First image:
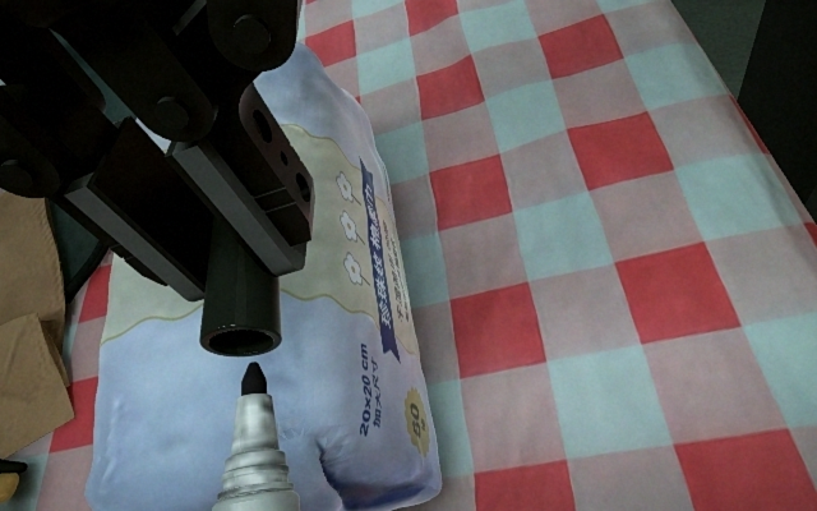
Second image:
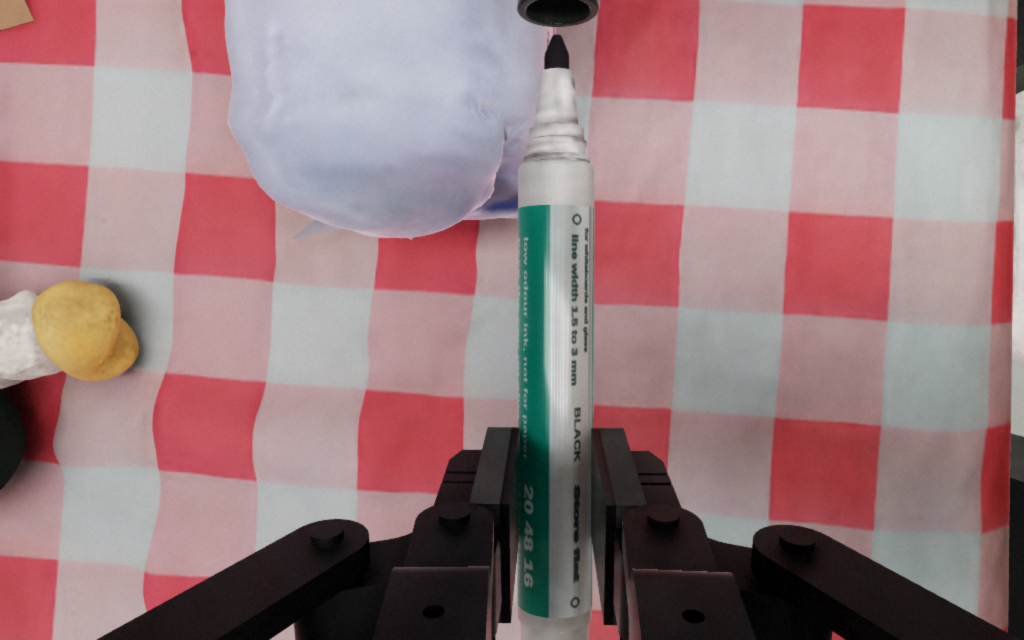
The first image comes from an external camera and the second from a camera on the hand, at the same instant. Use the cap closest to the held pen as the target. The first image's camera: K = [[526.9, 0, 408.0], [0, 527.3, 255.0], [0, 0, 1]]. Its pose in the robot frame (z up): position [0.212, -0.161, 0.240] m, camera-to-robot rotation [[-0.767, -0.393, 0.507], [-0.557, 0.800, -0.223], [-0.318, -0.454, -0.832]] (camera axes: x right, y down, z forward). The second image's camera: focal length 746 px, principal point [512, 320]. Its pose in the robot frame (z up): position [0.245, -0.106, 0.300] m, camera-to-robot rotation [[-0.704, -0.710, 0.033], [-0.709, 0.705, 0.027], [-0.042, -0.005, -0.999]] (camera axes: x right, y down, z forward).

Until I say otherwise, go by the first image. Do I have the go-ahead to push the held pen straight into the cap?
No. Move the held pen 2.5 mm left and 3.9 mm to the near side. Then push it straight in.
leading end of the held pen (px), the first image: [253, 362]
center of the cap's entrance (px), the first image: [241, 342]
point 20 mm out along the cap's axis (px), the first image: [238, 442]
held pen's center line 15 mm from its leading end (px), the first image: [255, 435]
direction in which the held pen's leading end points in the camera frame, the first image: [-0.16, -0.86, 0.48]
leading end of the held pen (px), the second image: [556, 35]
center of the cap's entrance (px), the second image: [558, 11]
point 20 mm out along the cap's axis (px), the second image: [556, 111]
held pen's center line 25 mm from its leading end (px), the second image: [556, 158]
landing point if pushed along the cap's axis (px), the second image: [557, 20]
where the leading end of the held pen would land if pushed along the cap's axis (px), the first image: [253, 349]
